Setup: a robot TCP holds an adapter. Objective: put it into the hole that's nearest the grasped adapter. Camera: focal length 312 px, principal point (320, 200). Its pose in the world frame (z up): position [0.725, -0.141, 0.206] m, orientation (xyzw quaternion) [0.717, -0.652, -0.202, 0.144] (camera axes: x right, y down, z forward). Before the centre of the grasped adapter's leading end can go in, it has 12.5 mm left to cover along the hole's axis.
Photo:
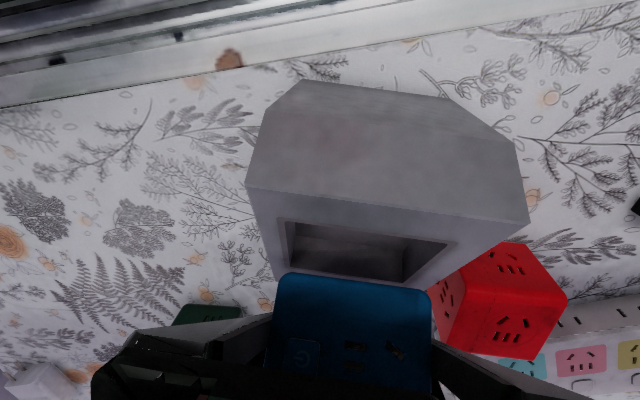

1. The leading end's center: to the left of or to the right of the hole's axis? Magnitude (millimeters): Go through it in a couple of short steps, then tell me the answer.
Leading end at (350, 287), hole at (354, 257)
Gap along the axis ≈ 12.5 mm
Pushed straight in, it lands at (352, 261)
Its miss has a component of 1.6 px left
Scale that way ≈ 2.08 px/mm
Offset = 1.6 / 2.08 = 0.8 mm
Answer: left, 0.8 mm
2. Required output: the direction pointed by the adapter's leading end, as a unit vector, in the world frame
[0.65, -0.01, -0.76]
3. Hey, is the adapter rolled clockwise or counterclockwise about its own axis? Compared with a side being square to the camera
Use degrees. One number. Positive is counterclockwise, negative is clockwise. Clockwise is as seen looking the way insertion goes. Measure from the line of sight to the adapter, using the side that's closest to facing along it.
-3
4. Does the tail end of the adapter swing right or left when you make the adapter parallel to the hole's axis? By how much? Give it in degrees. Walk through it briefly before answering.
Leading end at (350, 287)
30 mm back along its center line: (343, 356)
If it were straight, that would be at (344, 357)
The difference has a component of 1.1 px left
At about 2.32 px/mm, that's 1.1 / 2.32 = 0.5 mm
Its tail end leans asin(0.5 / 30) = 1° that way, so its leading end points right
Answer: right, 1°
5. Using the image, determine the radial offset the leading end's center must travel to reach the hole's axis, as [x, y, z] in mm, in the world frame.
[5.6, -0.3, 3.6]
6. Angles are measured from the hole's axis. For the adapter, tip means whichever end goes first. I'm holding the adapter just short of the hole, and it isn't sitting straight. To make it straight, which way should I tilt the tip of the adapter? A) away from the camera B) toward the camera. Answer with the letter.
A
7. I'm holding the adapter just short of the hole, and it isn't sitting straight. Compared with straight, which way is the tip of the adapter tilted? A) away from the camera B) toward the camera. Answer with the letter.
B
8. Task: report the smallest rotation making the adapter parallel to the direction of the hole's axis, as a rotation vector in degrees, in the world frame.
[0, 8, 0]
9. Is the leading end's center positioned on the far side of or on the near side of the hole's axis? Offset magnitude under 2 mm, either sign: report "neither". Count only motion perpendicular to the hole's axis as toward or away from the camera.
far side
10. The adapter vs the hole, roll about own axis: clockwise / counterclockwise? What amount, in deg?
counterclockwise, 3°
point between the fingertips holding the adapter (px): (344, 339)
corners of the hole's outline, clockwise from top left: (284, 220), (449, 243), (402, 283), (290, 266)
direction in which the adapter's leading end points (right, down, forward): [0.14, -0.93, 0.35]
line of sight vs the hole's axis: 71°
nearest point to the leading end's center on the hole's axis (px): (352, 283)
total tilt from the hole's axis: 8°
